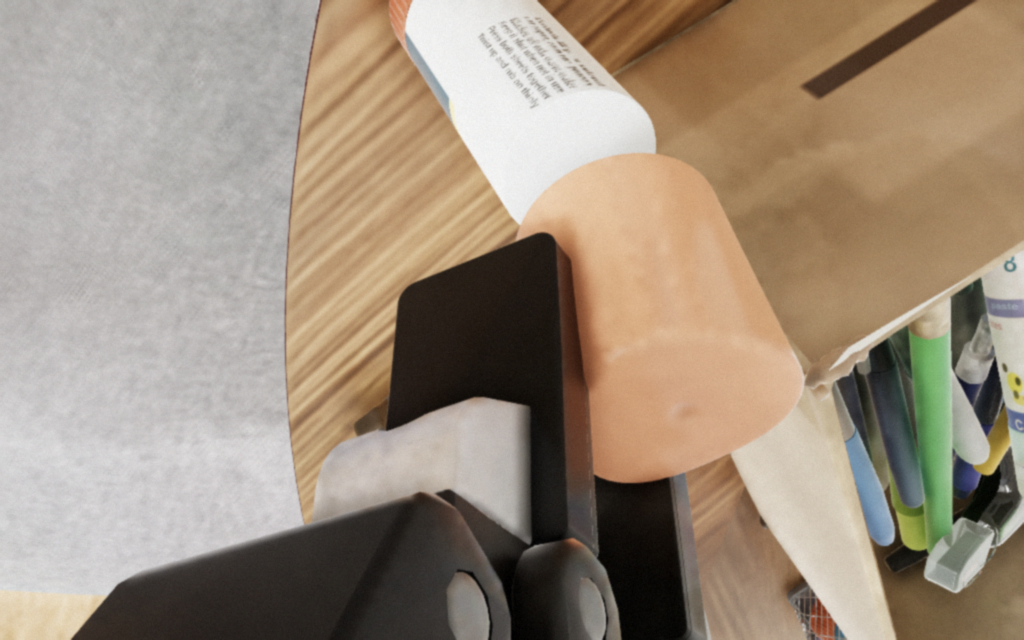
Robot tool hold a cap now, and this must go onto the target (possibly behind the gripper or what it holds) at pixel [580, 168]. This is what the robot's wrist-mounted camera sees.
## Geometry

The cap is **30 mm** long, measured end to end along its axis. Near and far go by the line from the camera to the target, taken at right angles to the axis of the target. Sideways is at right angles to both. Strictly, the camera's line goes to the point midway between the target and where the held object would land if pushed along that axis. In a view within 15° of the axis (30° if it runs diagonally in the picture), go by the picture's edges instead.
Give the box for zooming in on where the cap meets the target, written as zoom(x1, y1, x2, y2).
zoom(340, 0, 940, 600)
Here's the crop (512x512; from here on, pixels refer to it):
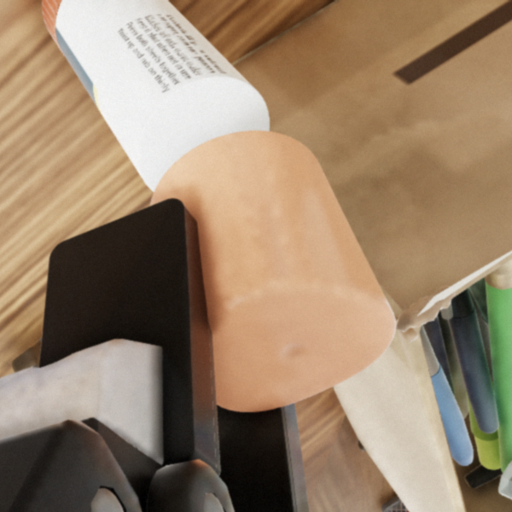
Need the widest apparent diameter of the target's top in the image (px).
145 px
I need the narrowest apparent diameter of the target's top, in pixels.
112 px
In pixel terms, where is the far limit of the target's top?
(237, 185)
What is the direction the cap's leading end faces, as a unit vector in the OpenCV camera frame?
[-0.17, -0.71, 0.68]
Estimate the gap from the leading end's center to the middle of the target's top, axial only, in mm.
27 mm
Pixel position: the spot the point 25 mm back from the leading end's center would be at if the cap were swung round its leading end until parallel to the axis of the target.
(315, 306)
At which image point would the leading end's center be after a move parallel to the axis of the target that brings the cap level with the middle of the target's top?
(173, 121)
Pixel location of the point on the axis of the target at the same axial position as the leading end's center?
(270, 225)
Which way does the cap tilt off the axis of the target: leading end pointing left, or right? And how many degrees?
right, 11 degrees
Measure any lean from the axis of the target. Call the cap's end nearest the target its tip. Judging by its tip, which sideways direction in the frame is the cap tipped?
Right
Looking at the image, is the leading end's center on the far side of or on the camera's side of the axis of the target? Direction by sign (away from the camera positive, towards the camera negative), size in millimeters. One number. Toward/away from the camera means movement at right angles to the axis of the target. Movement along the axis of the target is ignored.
-9
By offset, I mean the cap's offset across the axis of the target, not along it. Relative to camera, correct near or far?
Far
